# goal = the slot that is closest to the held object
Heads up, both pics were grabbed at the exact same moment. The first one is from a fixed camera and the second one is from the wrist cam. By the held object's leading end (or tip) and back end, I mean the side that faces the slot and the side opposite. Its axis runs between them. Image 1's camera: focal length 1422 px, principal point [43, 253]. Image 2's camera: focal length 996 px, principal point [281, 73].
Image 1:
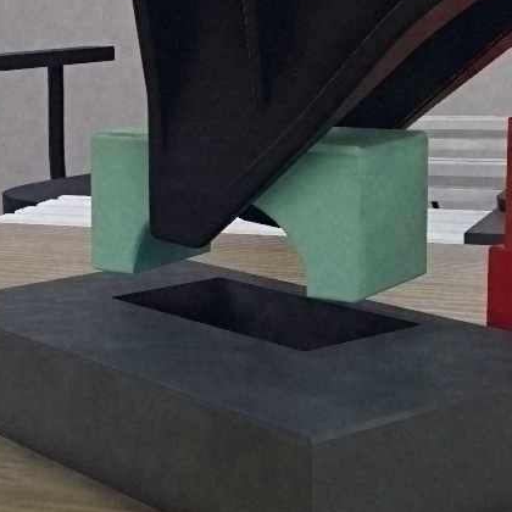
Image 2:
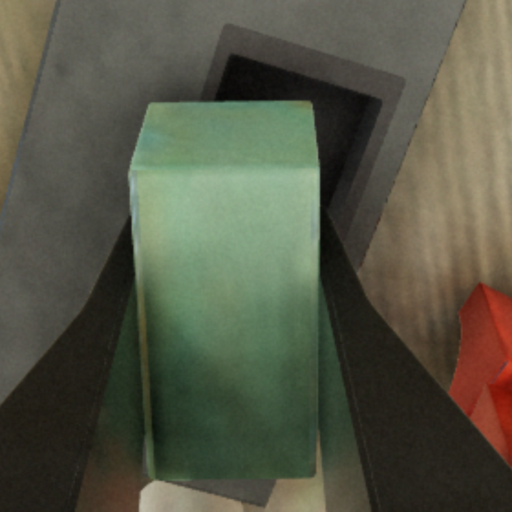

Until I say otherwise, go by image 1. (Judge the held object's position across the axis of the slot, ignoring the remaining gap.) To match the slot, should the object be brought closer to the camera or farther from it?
Farther
